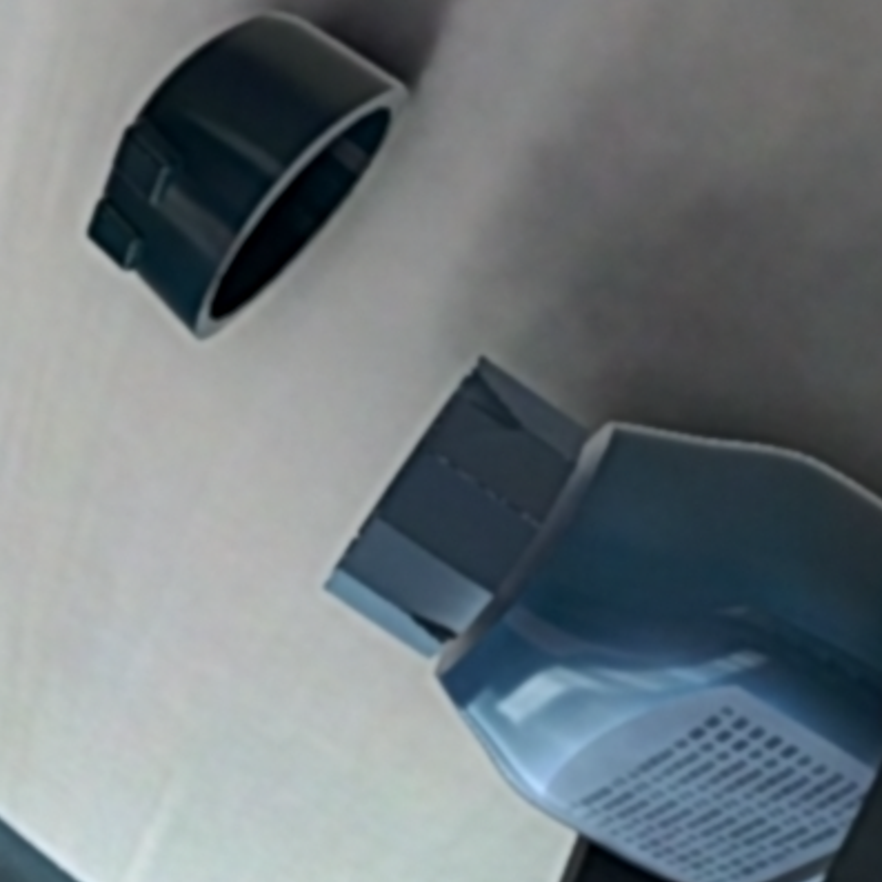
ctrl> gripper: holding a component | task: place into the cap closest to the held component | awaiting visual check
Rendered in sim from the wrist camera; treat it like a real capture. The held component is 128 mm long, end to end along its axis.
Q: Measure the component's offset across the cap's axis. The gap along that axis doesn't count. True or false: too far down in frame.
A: True

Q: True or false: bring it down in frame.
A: False

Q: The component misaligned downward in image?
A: Yes

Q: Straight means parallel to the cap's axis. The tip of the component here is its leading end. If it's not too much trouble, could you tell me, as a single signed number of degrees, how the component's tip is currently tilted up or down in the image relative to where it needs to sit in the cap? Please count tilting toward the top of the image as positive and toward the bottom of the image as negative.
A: -4°

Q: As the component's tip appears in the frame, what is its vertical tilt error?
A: Tip tilted down
